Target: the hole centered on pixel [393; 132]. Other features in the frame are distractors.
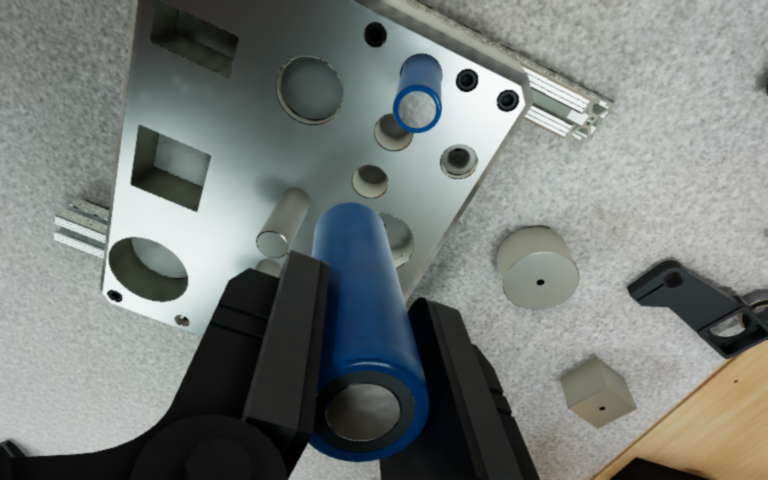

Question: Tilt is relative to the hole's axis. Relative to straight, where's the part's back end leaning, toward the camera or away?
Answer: It's leaning toward the camera.
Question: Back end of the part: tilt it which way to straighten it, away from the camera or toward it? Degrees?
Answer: Away from the camera, 13°
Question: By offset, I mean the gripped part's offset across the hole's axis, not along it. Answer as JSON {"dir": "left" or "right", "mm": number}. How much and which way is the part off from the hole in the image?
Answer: {"dir": "left", "mm": 6.3}
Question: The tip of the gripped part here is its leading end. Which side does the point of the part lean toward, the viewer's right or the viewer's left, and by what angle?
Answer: The viewer's left, 8°
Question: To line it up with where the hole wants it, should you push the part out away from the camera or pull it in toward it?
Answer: Push out
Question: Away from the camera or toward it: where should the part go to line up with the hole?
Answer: Away from it
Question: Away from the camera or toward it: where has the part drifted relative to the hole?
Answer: Toward it
